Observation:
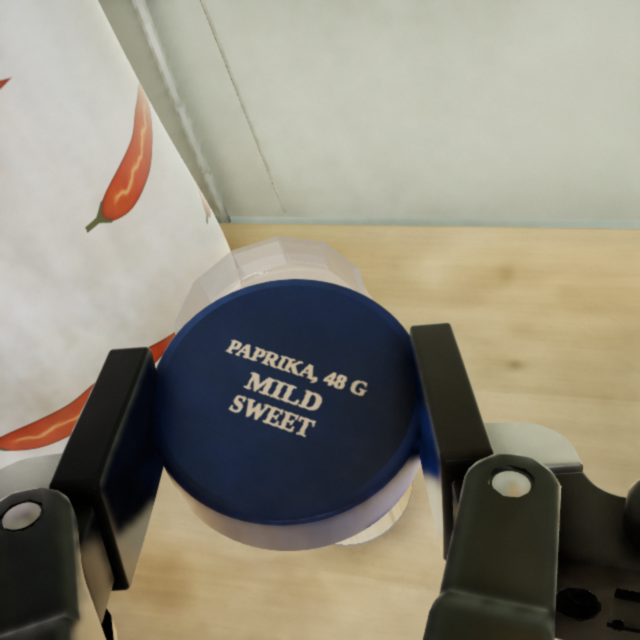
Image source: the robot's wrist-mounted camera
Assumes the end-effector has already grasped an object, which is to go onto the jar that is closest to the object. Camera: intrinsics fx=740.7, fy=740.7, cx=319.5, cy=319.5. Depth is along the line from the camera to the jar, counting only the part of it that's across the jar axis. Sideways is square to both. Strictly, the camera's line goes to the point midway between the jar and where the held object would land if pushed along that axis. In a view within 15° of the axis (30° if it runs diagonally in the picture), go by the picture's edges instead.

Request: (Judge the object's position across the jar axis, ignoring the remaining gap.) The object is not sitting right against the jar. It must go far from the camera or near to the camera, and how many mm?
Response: Far from the camera, by 28 mm.

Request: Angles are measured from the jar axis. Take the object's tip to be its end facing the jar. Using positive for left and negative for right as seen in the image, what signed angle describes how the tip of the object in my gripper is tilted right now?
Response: 7.4°
